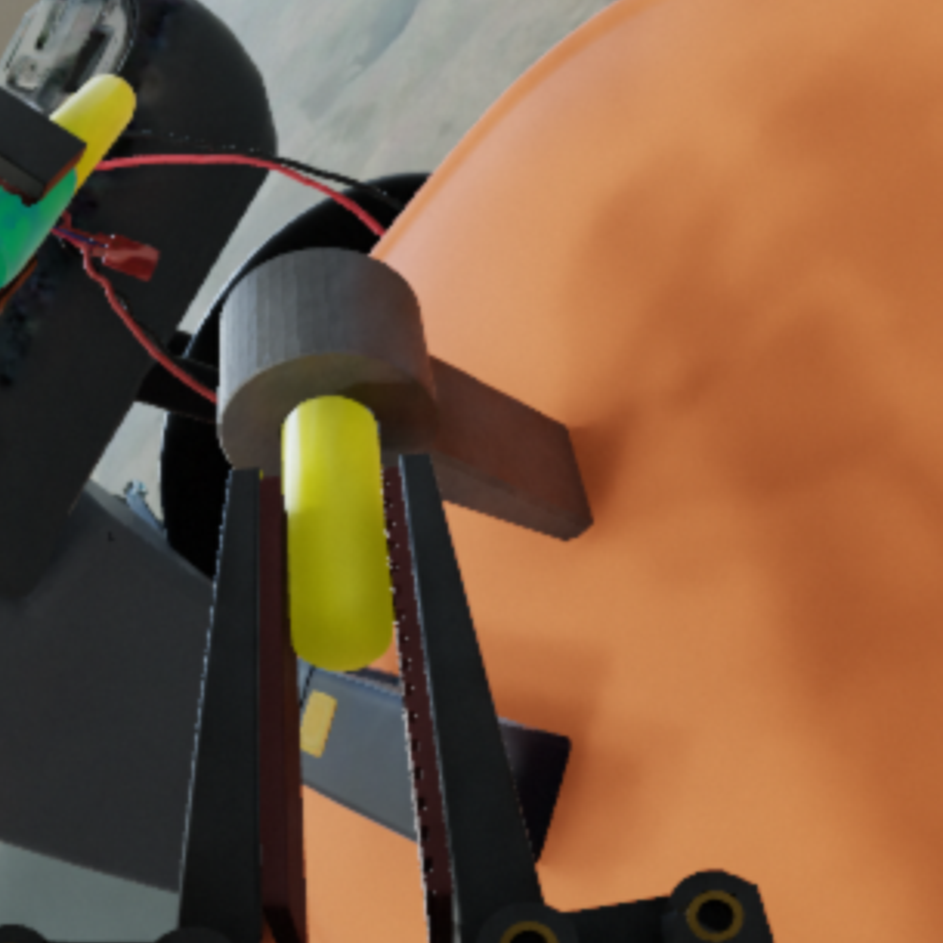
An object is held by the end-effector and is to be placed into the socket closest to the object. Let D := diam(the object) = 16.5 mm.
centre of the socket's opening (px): (329, 433)
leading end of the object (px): (329, 430)
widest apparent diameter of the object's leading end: 94 px
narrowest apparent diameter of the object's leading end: 71 px
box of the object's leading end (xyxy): [283, 394, 376, 465]
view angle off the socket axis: 47 deg
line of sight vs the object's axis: 41 deg
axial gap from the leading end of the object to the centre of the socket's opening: 4.0 mm
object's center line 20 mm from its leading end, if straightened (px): (337, 519)
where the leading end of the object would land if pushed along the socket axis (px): (328, 414)
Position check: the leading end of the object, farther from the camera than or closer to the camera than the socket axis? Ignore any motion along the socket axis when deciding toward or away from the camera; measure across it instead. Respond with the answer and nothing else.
closer
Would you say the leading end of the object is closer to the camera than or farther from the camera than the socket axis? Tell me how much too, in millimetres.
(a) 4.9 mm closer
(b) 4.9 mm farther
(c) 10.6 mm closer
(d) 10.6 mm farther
a
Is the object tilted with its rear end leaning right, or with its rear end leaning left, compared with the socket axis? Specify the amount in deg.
1 deg left
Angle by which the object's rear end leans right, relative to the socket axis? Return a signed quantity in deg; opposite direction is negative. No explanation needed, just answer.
-1
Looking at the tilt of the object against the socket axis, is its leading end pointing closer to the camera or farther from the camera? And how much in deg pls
6 deg farther
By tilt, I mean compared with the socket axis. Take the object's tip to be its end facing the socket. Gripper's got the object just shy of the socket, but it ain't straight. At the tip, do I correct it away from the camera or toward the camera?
Toward
